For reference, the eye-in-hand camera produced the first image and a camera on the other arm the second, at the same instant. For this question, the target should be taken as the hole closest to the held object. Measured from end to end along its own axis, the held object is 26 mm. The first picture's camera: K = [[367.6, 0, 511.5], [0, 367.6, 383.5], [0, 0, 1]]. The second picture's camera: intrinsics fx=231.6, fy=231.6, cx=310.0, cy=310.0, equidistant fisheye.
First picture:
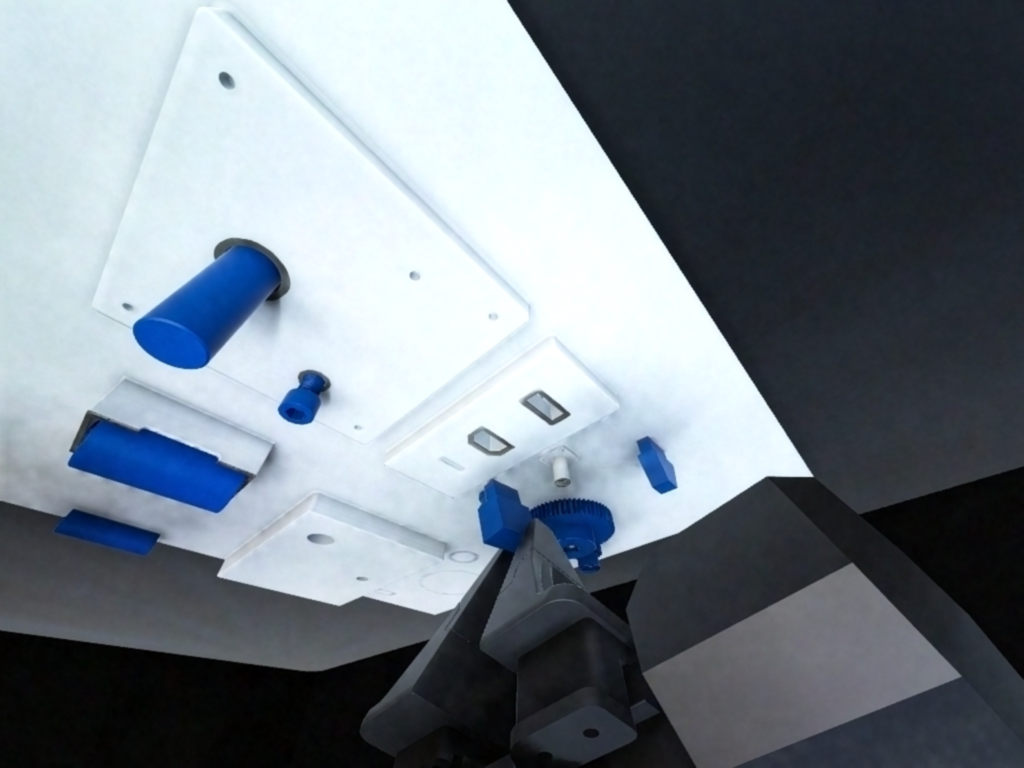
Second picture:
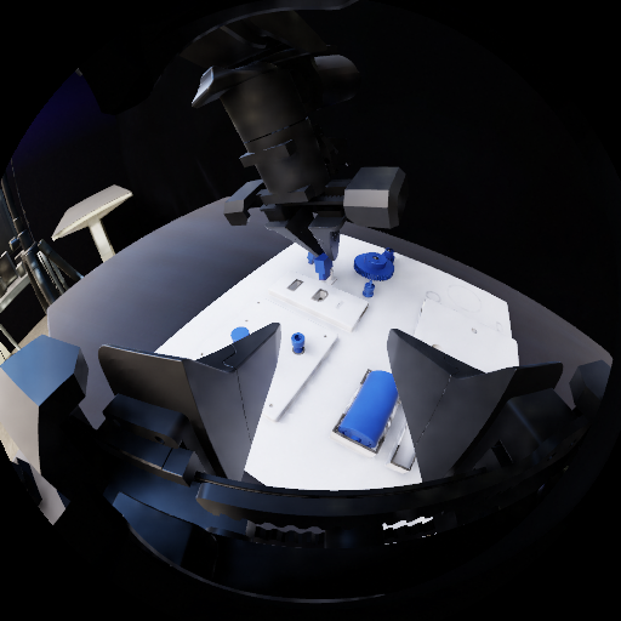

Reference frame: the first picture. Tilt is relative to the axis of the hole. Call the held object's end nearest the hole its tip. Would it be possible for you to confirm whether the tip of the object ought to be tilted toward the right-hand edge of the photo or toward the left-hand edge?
It ought to be tilted toward the right-hand edge.

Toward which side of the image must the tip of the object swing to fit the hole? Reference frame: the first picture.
Right

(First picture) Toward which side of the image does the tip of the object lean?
Left

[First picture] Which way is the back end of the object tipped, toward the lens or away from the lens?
Toward the lens

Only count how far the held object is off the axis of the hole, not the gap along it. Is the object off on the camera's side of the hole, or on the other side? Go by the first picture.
the other side

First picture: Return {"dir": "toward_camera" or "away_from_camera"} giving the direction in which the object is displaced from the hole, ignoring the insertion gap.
{"dir": "away_from_camera"}

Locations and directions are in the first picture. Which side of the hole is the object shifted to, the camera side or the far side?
The far side, 6.1 mm.

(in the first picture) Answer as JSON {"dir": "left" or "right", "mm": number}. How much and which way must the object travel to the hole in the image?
{"dir": "left", "mm": 5.9}
